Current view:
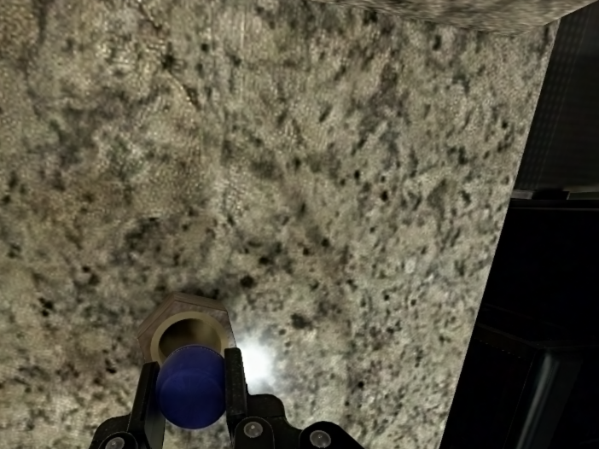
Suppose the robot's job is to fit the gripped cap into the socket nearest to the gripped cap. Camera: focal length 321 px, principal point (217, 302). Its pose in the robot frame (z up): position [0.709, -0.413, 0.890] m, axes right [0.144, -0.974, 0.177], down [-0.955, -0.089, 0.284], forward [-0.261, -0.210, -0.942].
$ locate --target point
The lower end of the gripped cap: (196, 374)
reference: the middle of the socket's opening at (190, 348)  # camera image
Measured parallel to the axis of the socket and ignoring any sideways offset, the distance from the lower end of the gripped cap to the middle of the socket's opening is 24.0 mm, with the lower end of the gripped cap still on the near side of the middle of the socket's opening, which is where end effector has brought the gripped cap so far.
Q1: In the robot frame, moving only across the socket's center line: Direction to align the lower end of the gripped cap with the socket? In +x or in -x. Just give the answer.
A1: +x
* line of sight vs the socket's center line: 25 deg
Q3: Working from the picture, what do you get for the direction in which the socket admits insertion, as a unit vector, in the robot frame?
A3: [0.00, 0.00, -1.00]
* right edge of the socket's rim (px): (221, 340)
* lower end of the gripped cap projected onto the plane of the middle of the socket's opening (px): (190, 351)
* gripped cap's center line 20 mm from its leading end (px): (192, 398)
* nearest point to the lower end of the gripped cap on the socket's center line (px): (195, 370)
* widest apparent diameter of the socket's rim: 64 px
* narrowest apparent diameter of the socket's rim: 57 px
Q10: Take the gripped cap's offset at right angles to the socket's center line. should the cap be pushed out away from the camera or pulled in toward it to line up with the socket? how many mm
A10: pulled in toward the camera, 1.7 mm
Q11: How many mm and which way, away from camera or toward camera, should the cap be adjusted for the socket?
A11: 1.7 mm toward the camera.
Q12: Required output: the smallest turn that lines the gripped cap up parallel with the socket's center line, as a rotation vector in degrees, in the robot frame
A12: [10, 0, 0]
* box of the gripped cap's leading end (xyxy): [162, 343, 229, 403]
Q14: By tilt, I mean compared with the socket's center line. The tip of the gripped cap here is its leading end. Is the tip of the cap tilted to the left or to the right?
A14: The tip is tilted to the right.
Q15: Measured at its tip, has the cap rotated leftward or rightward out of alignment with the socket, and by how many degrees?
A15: Rightward, 10°
